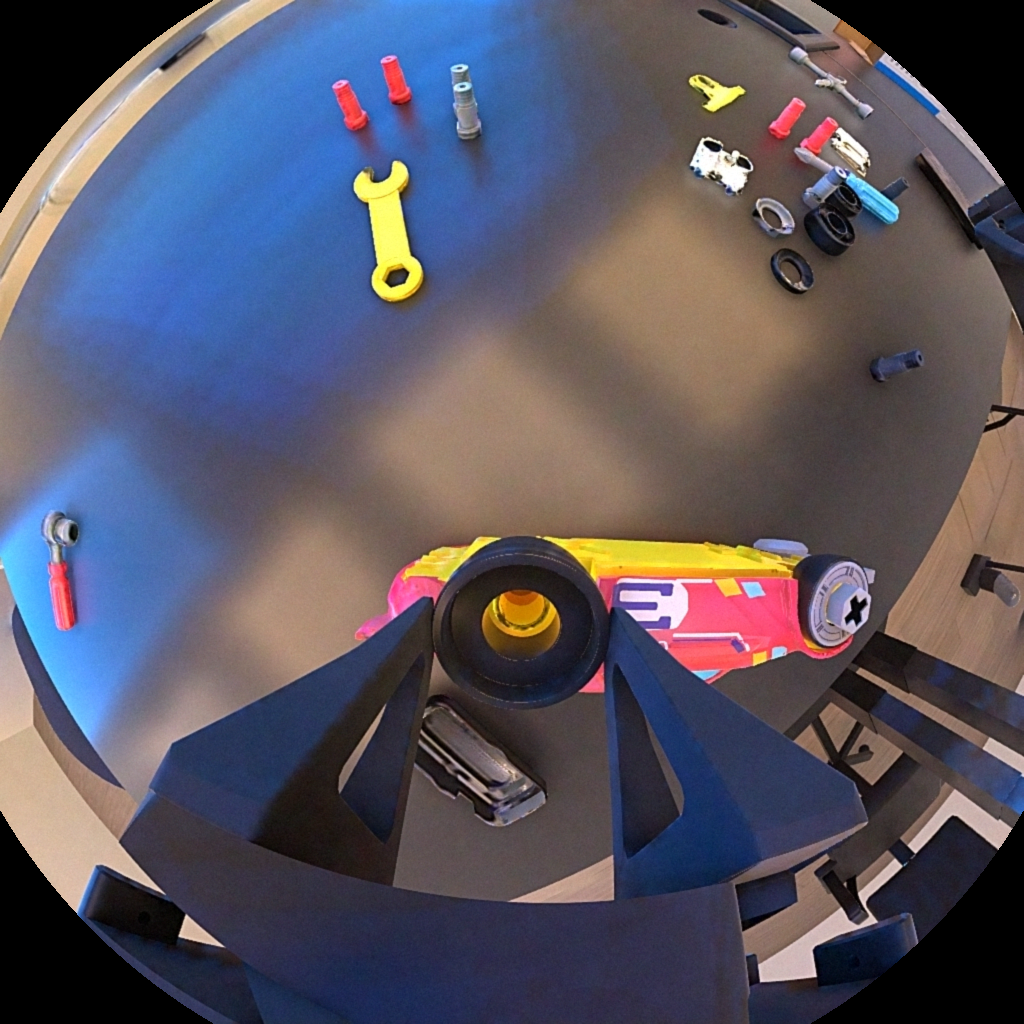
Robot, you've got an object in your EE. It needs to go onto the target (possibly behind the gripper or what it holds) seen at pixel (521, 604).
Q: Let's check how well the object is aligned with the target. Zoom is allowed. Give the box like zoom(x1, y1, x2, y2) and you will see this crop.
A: zoom(380, 510, 600, 730)
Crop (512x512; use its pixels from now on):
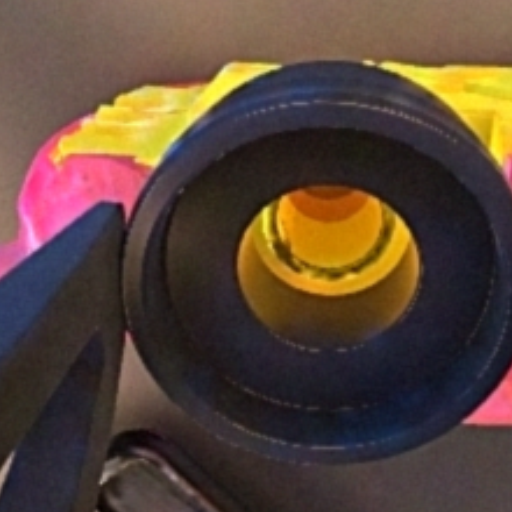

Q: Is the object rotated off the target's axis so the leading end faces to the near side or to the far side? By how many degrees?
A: 6° to the near side

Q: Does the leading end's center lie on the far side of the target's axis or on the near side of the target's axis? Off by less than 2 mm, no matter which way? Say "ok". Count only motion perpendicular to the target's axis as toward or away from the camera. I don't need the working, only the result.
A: near side

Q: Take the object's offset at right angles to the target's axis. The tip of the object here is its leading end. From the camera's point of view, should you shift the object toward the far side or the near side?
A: The far side

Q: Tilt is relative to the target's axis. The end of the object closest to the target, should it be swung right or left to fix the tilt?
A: It should be swung left.

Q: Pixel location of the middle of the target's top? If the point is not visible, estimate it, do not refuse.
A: (329, 220)

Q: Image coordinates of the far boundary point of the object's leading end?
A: (334, 365)

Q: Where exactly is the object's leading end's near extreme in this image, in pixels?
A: (326, 58)

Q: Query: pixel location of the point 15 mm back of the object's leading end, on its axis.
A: (328, 269)

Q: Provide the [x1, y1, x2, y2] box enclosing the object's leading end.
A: [164, 58, 497, 365]

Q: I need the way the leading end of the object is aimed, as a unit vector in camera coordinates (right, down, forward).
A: [0.05, -0.16, 0.99]

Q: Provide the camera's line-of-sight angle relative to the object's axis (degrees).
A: 22

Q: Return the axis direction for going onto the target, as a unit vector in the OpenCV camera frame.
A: [0.02, -0.05, 1.00]

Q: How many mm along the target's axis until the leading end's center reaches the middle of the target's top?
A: 16.7 mm

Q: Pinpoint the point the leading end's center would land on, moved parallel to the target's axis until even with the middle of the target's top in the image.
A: (330, 190)

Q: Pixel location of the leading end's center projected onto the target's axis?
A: (330, 255)

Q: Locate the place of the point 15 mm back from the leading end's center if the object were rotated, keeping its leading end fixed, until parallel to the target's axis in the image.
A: (331, 257)
